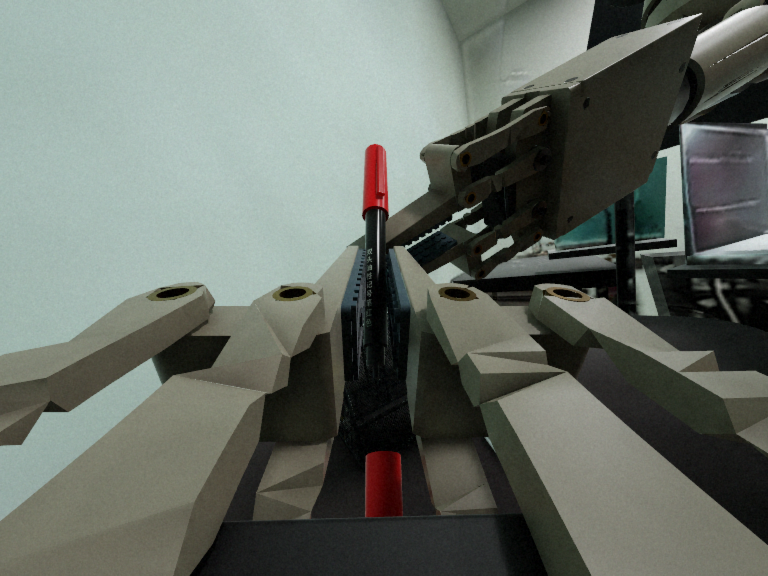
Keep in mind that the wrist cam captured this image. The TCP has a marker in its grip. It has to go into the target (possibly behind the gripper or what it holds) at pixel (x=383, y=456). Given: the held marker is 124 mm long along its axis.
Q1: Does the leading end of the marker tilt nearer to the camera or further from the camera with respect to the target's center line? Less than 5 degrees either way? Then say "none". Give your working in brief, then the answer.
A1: Leading end at (375, 379)
50 mm back along its center line: (375, 259)
If it were straight, that would be at (376, 286)
The difference has a component of 31.2 px nearer to the camera
At about 1.67 px/mm, that's 31.2 / 1.67 = 18.7 mm
Its tail end leans asin(18.7 / 50) = 22° that way, so its leading end points further from the camera
Answer: Further
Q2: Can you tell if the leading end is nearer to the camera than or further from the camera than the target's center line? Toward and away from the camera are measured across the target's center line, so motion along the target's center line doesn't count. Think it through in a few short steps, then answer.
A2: Leading end at (375, 379), target at (383, 456)
Gap along the axis ≈ 23.7 mm
Pushed straight in, it lands at (375, 458)
Its miss has a component of 2.1 px further from the camera
Scale that way ≈ 1.09 px/mm
Offset = 2.1 / 1.09 = 1.9 mm
Answer: Further
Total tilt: 22 degrees
